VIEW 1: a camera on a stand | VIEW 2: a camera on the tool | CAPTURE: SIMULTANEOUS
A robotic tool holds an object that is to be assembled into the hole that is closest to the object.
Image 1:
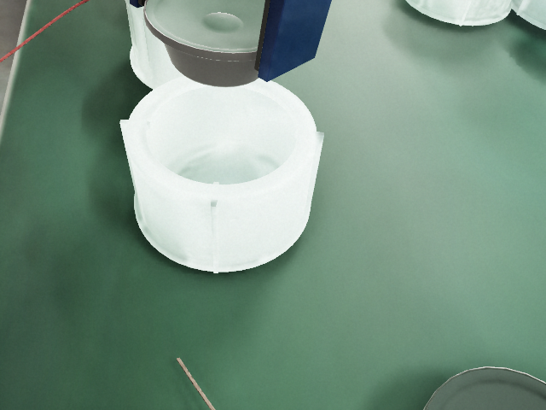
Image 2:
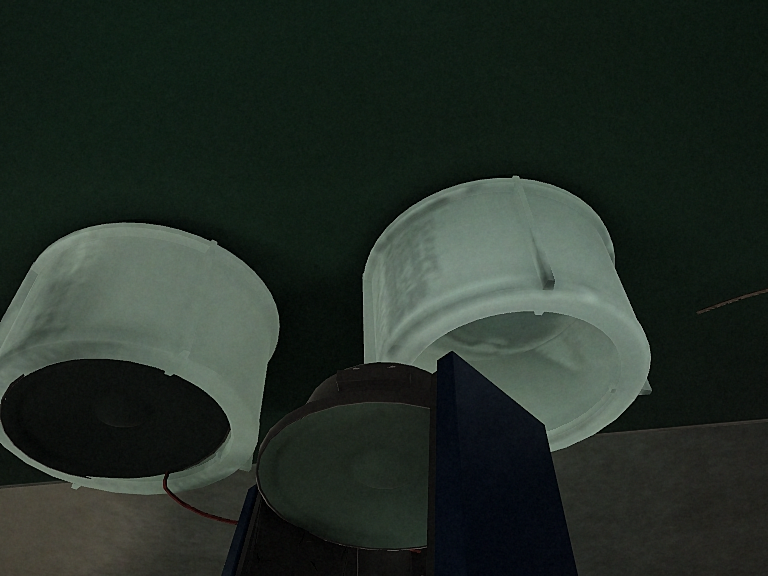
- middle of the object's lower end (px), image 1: [219, 63]
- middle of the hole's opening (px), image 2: [511, 389]
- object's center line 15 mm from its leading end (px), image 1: [222, 24]
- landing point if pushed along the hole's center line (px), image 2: [385, 394]
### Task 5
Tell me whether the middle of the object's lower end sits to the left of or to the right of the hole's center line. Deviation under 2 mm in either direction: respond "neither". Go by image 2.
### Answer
left
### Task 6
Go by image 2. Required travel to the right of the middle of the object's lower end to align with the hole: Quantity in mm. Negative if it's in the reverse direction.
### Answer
29
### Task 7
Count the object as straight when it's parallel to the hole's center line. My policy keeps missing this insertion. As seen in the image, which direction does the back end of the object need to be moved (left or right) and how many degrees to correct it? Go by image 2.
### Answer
Right, 3 degrees
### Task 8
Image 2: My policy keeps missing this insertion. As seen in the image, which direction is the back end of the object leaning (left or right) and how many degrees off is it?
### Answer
Left, 3 degrees
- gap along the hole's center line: 4 mm
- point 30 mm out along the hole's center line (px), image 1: [221, 48]
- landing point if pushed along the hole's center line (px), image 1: [219, 73]
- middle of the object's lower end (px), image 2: [386, 409]
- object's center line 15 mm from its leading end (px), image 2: [384, 466]
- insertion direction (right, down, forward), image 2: [-0.04, -0.68, 0.73]
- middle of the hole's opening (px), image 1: [222, 127]
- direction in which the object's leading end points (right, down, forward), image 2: [0.03, -0.63, 0.77]
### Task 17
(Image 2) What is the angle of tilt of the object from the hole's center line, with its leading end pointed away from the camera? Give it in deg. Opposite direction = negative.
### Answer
5
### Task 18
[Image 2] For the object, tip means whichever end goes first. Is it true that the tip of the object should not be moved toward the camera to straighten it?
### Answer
No
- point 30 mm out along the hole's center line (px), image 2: [539, 512]
